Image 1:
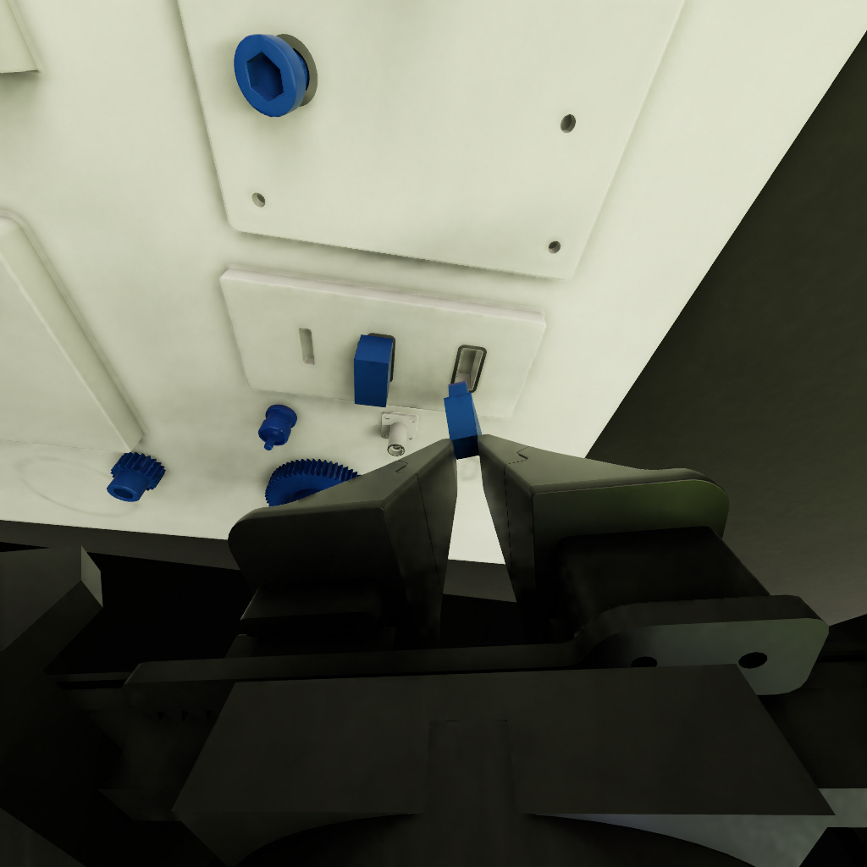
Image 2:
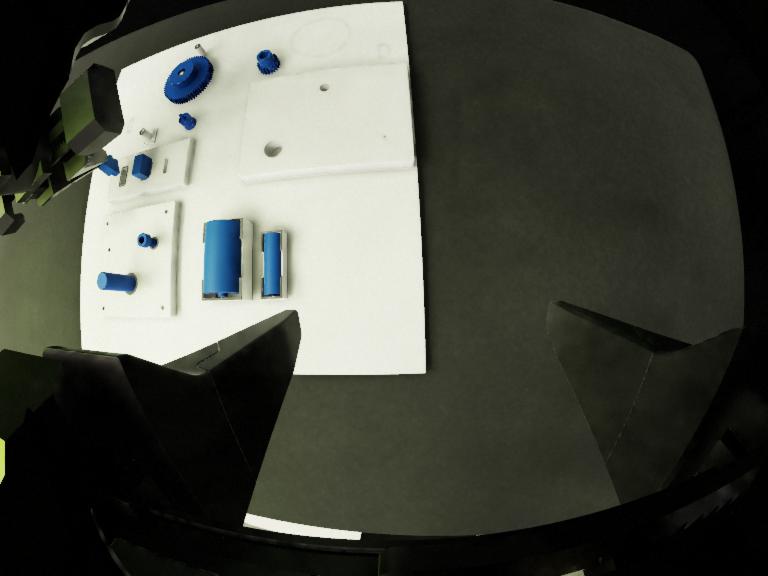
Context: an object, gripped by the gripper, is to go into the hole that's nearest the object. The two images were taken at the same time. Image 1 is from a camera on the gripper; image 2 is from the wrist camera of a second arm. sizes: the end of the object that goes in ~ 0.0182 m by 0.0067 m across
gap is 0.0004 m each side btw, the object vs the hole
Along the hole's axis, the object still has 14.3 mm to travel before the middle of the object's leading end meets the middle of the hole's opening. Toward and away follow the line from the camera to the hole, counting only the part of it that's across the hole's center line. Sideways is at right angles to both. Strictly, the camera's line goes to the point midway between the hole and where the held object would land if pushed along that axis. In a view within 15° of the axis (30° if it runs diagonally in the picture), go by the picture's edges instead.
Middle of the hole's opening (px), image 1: (467, 370)
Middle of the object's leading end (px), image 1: (462, 401)
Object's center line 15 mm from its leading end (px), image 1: (464, 426)
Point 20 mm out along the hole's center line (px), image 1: (469, 403)
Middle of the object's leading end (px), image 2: (116, 168)
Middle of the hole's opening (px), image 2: (123, 176)
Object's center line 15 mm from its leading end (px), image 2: (107, 164)
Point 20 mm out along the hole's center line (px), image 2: (111, 170)
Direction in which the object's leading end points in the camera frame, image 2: [0.07, -0.02, 1.00]
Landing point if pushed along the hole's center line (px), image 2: (125, 172)
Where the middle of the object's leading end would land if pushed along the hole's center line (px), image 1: (461, 378)
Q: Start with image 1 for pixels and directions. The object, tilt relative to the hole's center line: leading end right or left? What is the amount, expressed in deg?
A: 2° left
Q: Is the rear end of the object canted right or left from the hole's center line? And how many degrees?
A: 2° right
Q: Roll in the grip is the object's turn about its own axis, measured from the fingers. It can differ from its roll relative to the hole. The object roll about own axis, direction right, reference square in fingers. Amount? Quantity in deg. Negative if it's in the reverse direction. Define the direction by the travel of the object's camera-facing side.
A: -7
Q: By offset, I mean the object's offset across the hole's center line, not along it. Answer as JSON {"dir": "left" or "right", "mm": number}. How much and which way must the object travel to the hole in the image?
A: {"dir": "right", "mm": 2.7}
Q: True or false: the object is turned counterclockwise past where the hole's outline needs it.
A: True
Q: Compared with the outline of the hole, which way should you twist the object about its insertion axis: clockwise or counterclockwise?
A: Twist it clockwise.
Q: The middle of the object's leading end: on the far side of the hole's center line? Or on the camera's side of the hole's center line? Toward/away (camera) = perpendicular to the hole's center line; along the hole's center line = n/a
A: Far side
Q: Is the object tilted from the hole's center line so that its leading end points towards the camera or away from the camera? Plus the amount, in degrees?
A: 4° away
